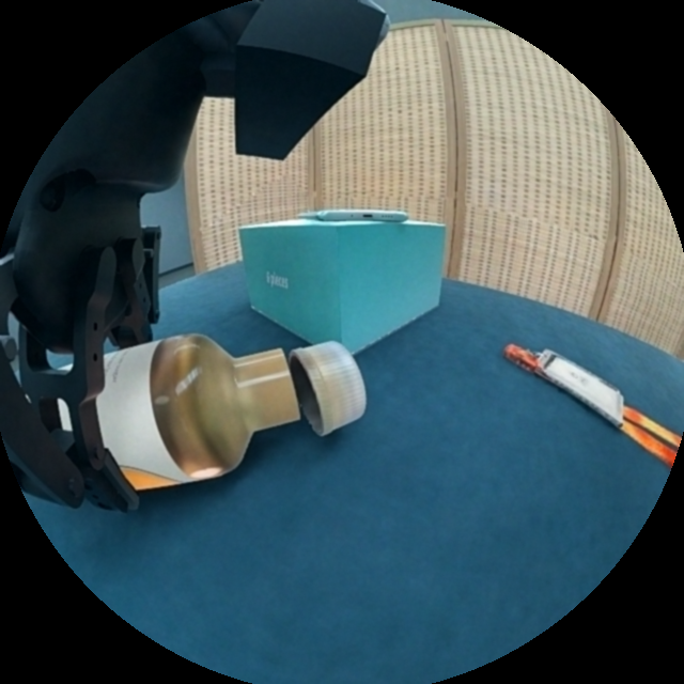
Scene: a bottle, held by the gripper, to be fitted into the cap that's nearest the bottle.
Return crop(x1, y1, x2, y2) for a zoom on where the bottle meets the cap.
crop(20, 250, 370, 600)
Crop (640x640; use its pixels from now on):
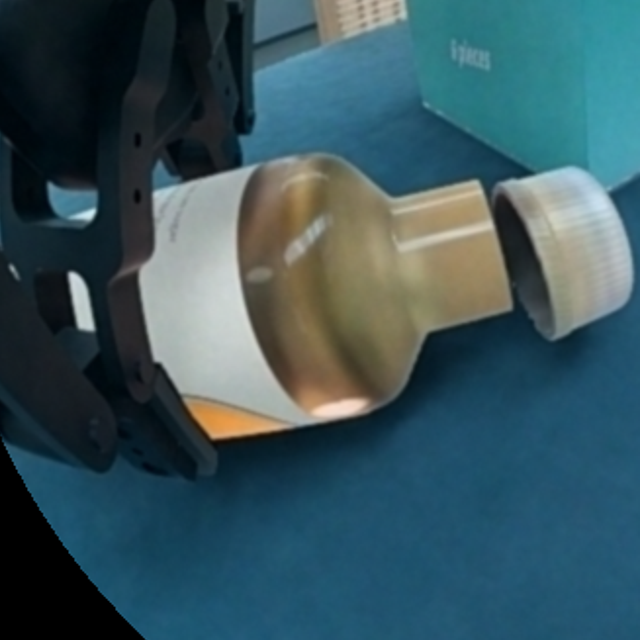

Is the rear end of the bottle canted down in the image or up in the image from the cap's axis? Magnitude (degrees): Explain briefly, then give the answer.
Leading end at [493, 245]
50 mm back along its center line: [308, 288]
If it were straight, that would be at [306, 301]
The difference has a component of 12.8 px up in the image
At about 4.05 px/mm, that's 12.8 / 4.05 = 3.2 mm
Its rear end leans asin(3.2 / 50) = 4° that way, so its leading end points down in the image
Answer: Up, 4°

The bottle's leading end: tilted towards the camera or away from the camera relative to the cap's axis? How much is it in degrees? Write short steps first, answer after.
If it were straight, the bottle would be seen about 80° from end-on
It's seen about 86° from end-on
Its rear end leans 86 - 80 = 6° away from the camera, so its leading end points towards the camera
Answer: Towards, 6°

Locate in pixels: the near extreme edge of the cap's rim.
[539, 259]

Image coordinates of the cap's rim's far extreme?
[507, 266]

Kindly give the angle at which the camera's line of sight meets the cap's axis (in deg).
78°

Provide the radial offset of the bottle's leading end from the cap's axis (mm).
7.1 mm
